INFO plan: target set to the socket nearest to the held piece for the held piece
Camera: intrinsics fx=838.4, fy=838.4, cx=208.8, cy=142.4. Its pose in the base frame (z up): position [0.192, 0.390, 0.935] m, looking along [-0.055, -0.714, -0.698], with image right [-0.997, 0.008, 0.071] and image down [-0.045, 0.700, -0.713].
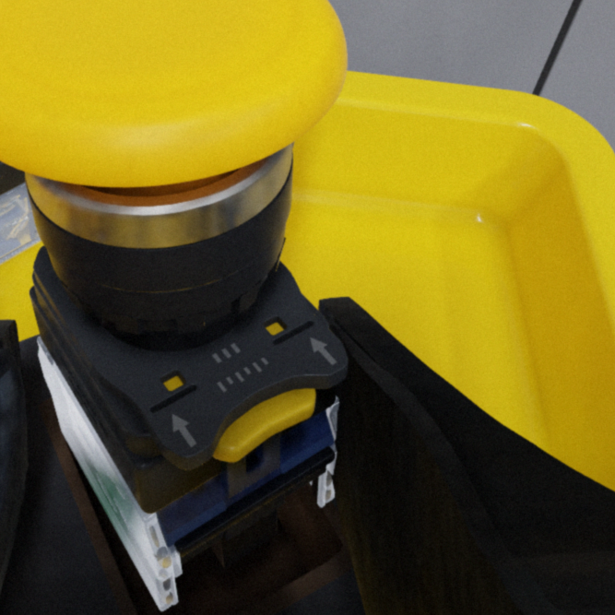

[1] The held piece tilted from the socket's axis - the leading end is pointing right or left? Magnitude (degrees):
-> 7° right
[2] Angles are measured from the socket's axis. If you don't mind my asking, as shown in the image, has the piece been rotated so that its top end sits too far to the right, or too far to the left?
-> Its top end sits 7° too far to the left.
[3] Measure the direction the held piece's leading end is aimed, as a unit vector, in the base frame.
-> [-0.12, 0.12, -0.99]
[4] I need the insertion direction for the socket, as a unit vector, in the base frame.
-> [0.00, 0.00, -1.00]
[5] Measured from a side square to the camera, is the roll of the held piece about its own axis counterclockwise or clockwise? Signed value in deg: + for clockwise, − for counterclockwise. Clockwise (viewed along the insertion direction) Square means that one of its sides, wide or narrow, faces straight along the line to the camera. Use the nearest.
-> -25
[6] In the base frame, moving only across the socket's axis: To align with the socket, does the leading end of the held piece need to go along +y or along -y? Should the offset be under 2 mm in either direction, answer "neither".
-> neither
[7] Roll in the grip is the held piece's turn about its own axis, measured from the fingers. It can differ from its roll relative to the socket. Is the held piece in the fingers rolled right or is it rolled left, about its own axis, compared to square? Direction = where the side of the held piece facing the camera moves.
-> right
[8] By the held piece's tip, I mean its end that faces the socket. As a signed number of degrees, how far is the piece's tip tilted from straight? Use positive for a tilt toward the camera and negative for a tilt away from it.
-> +6°
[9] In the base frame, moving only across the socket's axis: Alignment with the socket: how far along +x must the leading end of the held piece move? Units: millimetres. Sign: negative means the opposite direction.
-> -0.4
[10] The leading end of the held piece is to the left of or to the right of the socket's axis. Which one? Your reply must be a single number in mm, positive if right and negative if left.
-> -0.3
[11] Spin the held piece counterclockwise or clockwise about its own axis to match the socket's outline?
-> clockwise
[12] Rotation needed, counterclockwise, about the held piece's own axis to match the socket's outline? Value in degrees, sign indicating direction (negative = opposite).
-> -4
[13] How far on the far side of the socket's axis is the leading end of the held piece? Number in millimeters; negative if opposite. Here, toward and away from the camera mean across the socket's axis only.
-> -0.1
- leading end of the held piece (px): [192, 463]
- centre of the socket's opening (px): [192, 477]
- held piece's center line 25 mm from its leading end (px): [180, 355]
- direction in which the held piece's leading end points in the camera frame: [0.05, 0.79, 0.61]
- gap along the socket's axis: 4.7 mm
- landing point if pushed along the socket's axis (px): [190, 477]
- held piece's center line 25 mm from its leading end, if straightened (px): [203, 375]
